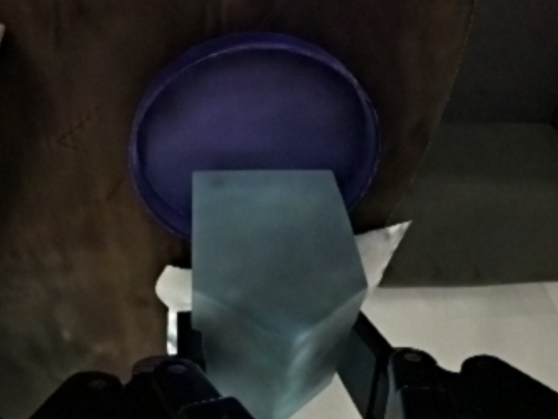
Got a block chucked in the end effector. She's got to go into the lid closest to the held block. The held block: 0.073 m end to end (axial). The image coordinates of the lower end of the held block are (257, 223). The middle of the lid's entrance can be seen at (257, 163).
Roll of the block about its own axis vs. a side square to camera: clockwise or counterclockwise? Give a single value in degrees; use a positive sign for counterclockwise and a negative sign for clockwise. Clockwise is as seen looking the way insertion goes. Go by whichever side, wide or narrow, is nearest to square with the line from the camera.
-13

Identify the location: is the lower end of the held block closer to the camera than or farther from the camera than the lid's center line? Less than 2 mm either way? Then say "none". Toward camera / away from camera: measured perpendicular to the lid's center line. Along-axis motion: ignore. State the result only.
farther

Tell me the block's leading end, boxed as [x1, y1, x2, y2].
[191, 168, 332, 271]

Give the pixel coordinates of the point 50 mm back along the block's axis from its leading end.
(276, 332)

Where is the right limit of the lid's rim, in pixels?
(377, 141)

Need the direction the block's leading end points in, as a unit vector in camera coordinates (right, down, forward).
[-0.03, -0.76, 0.65]

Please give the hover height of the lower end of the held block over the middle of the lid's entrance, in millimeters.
13 mm

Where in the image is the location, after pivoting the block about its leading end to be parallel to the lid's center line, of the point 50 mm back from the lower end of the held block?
(276, 331)

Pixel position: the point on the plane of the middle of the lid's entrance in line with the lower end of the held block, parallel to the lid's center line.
(253, 201)
